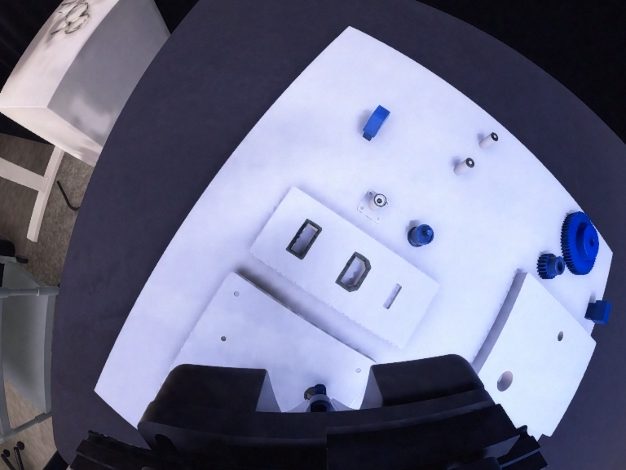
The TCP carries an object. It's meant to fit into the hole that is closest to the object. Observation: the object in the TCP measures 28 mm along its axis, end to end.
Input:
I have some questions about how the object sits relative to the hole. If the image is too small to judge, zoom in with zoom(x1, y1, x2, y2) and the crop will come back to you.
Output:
zoom(270, 330, 370, 430)
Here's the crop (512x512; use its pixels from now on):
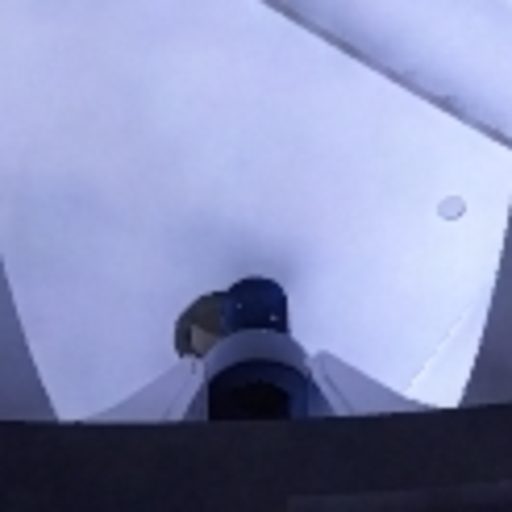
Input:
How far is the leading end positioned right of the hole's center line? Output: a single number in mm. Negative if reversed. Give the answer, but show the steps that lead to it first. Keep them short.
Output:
Leading end at (254, 302), hole at (226, 337)
Gap along the axis ≈ 0.7 mm
Pushed straight in, it lands at (254, 300)
Its miss has a component of 33.0 px right
Scale that way ≈ 8.09 px/mm
Offset = 33.0 / 8.09 = 4.1 mm
Final answer: 4.1
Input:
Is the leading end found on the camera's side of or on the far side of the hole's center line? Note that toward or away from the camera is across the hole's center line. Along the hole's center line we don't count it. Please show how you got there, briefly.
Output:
Leading end at (254, 302), hole at (226, 337)
Gap along the axis ≈ 0.7 mm
Pushed straight in, it lands at (254, 300)
Its miss has a component of 32.4 px towards the camera
Scale that way ≈ 6.98 px/mm
Offset = 32.4 / 6.98 = 4.6 mm
Final answer: camera's side
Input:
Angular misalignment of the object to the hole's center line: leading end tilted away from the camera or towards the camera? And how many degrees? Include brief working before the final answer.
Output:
Leading end at (254, 302)
20 mm back along its center line: (257, 375)
If it were straight, that would be at (268, 372)
The difference has a component of 1.4 px away from the camera
At about 7.64 px/mm, that's 1.4 / 7.64 = 0.2 mm
Its tail end leans asin(0.2 / 20) = 1° that way, so its leading end points towards the camera
Final answer: towards, 1°
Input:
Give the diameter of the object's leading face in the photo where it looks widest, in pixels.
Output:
66 px
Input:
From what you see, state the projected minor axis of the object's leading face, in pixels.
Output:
56 px
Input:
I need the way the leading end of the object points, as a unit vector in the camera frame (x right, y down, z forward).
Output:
[0.01, 0.11, 0.99]
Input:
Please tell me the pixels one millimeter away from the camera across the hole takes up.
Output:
6.9
